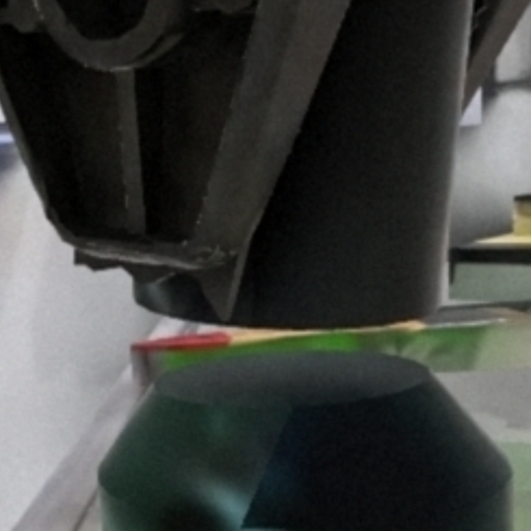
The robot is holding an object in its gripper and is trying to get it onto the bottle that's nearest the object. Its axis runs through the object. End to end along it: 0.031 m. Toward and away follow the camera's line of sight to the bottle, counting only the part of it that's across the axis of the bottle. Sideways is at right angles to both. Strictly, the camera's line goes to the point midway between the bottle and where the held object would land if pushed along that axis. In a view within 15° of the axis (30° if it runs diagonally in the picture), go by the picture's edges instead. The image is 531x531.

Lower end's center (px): [279, 296]
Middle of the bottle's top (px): [285, 375]
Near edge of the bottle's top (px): [287, 409]
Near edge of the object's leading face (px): [279, 331]
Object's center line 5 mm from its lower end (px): [282, 228]
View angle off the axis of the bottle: 78°
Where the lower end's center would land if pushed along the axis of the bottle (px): [283, 373]
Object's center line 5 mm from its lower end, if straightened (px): [275, 228]
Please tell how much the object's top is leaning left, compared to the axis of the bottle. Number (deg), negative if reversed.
-6
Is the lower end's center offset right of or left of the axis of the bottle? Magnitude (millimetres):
0.2 mm left
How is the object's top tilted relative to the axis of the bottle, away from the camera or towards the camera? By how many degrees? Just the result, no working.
4° towards
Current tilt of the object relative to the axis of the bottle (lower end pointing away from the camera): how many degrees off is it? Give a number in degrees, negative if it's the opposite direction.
4
